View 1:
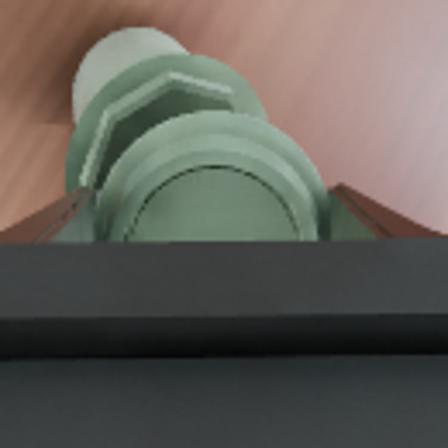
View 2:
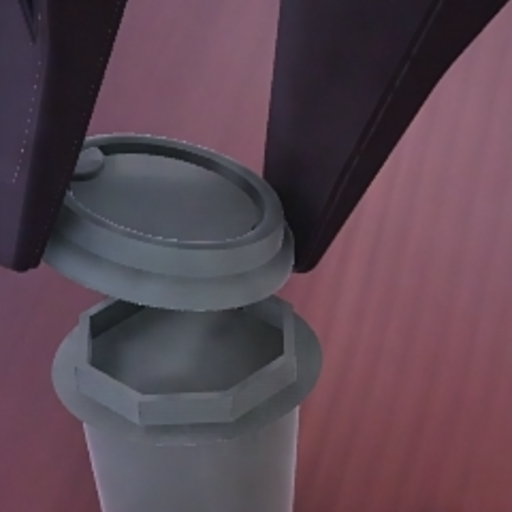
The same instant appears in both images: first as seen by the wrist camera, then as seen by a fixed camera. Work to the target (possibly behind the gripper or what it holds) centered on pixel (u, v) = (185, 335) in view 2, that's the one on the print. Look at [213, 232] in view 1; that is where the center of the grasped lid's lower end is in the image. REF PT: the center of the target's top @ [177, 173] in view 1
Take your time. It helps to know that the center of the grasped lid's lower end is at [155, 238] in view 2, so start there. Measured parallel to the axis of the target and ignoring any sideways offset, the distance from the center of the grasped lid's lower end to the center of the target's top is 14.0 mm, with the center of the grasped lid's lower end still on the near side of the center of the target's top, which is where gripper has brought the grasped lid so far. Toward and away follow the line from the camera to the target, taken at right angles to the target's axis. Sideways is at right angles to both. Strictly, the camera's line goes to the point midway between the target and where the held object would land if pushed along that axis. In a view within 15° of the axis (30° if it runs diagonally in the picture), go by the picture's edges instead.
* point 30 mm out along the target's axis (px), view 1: [229, 274]
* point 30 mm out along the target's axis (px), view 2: [170, 137]
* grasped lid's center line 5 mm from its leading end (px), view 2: [162, 204]
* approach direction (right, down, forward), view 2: [0.03, 0.83, 0.55]
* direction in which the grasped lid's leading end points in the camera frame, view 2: [-0.22, 0.86, 0.45]
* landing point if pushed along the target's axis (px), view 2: [162, 327]
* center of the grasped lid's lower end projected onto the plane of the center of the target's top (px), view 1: [190, 188]
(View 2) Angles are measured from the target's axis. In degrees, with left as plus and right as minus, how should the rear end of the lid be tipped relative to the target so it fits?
+15°
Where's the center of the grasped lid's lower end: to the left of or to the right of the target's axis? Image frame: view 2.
left
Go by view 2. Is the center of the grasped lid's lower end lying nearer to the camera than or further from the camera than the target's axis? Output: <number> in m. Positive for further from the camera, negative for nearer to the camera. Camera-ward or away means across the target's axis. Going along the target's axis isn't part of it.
0.0021
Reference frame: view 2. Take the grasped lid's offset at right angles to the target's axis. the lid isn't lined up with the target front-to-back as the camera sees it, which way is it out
back, away from the camera
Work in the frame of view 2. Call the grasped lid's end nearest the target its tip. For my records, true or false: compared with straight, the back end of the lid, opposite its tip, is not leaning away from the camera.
False
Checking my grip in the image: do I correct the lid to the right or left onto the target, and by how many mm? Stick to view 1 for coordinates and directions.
Left, 0.7 mm
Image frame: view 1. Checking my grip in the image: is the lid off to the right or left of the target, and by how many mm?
Right, 0.7 mm
